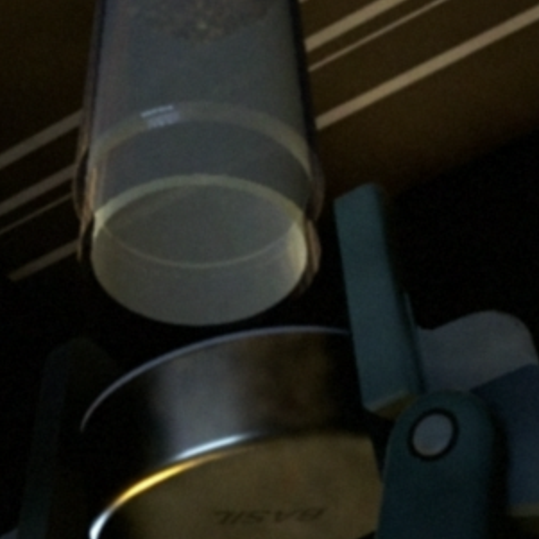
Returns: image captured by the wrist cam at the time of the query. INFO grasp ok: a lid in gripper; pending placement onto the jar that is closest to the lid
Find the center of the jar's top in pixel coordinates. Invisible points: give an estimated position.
(199, 203)
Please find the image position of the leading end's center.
(245, 409)
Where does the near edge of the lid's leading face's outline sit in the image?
(250, 329)
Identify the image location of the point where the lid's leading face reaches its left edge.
(80, 439)
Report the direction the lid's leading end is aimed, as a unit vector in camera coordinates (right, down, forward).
[-0.18, -0.70, 0.69]
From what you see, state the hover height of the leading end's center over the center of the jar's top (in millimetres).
43.6 mm
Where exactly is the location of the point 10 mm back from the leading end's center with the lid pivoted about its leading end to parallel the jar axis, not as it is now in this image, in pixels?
(248, 480)
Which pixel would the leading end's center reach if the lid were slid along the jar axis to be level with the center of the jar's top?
(234, 175)
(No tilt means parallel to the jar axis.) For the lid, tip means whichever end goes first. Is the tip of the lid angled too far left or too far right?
Too far left
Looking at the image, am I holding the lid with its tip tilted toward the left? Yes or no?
Yes
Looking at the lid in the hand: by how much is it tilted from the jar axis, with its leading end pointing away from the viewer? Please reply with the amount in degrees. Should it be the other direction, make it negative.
-8
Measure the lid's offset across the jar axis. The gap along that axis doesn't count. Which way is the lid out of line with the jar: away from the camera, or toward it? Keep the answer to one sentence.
It is out of line toward the camera.
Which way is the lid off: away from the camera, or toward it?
toward
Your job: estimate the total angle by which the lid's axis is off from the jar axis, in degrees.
12°
